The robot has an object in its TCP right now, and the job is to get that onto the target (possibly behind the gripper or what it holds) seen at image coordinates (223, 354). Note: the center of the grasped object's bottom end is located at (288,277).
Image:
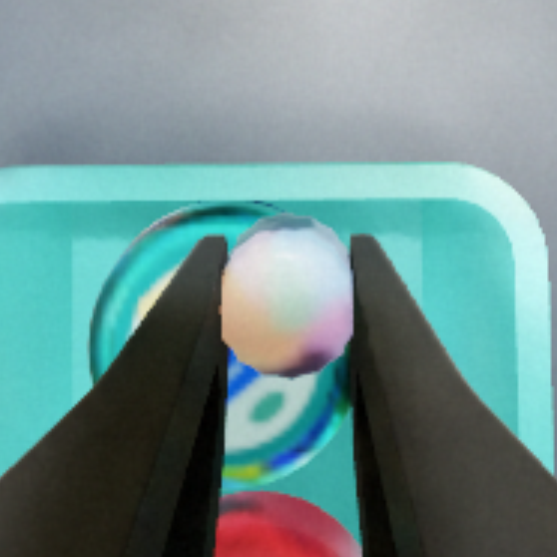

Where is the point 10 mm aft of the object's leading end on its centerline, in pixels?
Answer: (286,304)

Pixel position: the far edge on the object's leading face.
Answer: (280,344)

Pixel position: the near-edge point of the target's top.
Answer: (242,216)

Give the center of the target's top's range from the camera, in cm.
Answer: 12.1 cm

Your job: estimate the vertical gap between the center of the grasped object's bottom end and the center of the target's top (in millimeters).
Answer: 0 mm

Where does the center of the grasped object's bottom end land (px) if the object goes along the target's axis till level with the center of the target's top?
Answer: (288,277)

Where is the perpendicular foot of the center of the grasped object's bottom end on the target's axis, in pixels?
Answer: (223,355)

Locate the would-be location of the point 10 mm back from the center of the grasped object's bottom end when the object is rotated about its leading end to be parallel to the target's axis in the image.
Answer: (288,303)

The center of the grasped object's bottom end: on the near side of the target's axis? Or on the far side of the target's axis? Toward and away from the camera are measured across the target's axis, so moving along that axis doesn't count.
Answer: Near side
